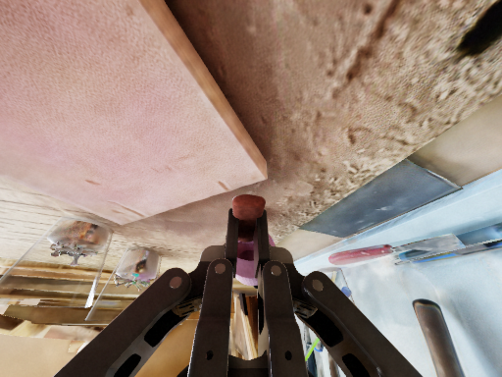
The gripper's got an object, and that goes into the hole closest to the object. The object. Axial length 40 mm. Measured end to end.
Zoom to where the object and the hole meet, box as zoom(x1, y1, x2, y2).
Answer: zoom(220, 190, 320, 290)
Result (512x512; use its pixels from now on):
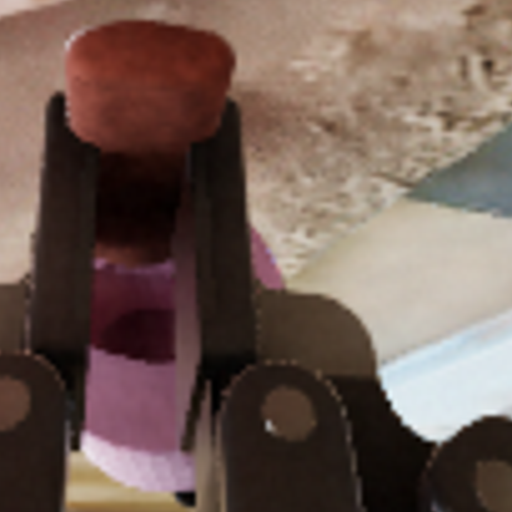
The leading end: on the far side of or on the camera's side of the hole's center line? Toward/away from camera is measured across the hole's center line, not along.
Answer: far side
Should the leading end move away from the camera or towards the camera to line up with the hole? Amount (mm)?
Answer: 9 mm towards
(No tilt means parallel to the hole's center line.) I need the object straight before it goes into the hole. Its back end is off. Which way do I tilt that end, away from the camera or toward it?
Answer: Toward the camera.
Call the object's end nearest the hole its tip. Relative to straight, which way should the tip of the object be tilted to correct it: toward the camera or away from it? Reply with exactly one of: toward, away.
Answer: away
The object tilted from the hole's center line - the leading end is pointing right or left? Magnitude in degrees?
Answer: 10° left
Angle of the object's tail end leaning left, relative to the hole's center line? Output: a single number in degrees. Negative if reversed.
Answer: -10
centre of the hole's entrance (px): (156, 307)
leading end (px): (131, 232)
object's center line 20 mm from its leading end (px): (140, 152)
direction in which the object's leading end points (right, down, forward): [-0.08, 0.70, 0.71]
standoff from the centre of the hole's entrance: 7 mm
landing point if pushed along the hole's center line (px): (135, 251)
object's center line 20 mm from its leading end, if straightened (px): (117, 171)
